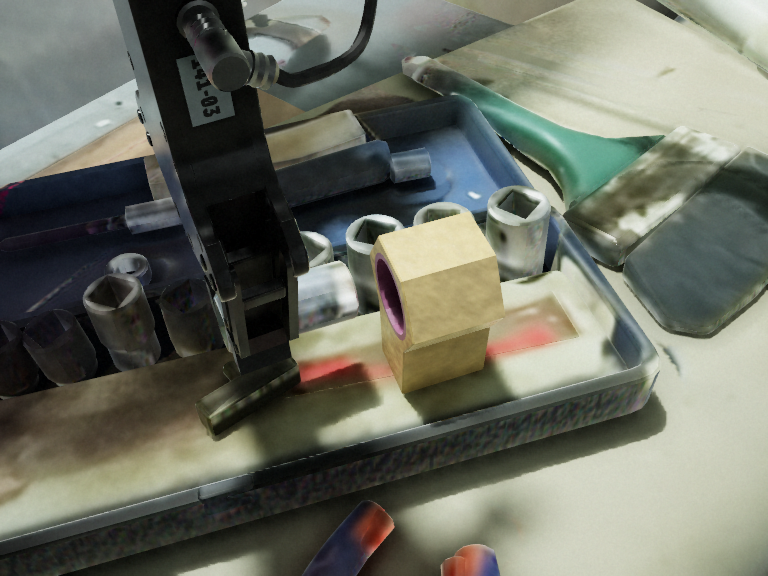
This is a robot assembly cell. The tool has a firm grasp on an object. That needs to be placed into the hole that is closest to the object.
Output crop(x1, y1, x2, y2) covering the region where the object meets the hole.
crop(160, 170, 410, 420)
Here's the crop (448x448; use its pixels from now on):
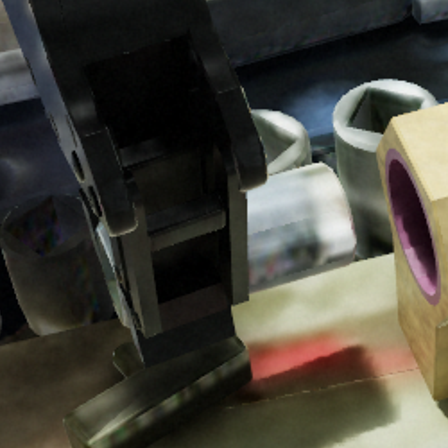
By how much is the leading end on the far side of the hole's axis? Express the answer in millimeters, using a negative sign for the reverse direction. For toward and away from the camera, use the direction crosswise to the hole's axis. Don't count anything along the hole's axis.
+10.0
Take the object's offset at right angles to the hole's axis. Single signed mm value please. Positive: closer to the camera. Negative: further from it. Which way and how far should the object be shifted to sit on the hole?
10.0
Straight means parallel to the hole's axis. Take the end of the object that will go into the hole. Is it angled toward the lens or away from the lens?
Away from the lens
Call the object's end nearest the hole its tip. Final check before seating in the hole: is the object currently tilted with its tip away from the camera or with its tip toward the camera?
It is tilted with its tip 5° away from the camera.
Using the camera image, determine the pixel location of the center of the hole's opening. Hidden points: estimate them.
(412, 227)
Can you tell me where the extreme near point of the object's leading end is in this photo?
(351, 208)
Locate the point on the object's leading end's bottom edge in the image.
(352, 264)
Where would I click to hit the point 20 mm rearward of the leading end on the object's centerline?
(239, 240)
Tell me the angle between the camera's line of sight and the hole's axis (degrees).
78 degrees
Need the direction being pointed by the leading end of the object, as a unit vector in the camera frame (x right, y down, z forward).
[0.92, -0.26, 0.30]
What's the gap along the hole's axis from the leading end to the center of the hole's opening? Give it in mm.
11.3 mm
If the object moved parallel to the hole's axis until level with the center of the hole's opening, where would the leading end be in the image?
(392, 197)
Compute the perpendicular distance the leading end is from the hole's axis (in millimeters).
11.9 mm
